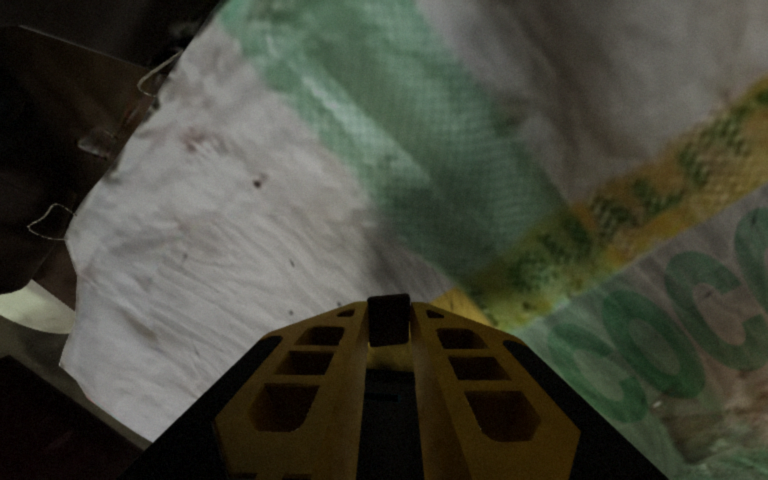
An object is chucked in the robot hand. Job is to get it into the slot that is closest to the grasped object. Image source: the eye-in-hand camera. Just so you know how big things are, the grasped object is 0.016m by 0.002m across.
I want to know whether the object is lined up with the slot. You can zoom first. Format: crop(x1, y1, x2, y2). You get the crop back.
crop(280, 280, 470, 470)
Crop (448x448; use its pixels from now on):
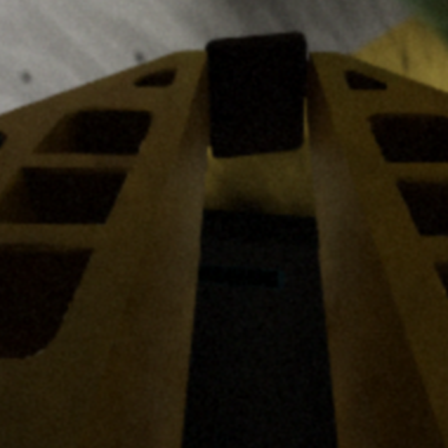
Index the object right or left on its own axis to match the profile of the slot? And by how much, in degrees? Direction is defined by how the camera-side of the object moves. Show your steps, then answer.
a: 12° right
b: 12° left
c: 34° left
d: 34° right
Across its leading end, its midline runs from (210, 156) to (302, 145)
Matched to the slot, that would run from (211, 148) to (303, 153)
So it's rolled about 12° right
Answer: b
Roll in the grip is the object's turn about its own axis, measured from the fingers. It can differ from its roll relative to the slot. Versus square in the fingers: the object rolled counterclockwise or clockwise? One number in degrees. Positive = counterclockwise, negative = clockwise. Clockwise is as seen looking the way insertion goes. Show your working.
Across its leading end, its midline runs from (210, 156) to (302, 145)
Square in the fingers, that would run from (210, 150) to (303, 151)
So it's rolled about 9° counterclockwise
Answer: 9
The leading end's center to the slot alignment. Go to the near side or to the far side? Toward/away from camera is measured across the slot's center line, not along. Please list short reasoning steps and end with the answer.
Leading end at (256, 150), slot at (233, 276)
Gap along the axis ≈ 31.6 mm
Pushed straight in, it lands at (256, 252)
Its miss has a component of 23.5 px to the far side
Scale that way ≈ 5.28 px/mm
Offset = 23.5 / 5.28 = 4.5 mm
Answer: near side
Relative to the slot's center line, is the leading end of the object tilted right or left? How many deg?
0°
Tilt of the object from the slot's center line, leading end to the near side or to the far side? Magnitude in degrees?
near side, 5°
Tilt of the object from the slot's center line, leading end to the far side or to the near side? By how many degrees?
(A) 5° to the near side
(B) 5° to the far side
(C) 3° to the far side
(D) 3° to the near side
A
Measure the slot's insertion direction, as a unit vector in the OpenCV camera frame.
[0.01, 0.86, 0.50]
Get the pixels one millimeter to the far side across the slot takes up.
5.5
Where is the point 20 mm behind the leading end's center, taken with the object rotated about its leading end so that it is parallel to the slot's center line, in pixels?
(257, 67)
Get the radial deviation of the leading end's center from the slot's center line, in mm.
6.3 mm
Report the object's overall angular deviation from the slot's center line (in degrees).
5°
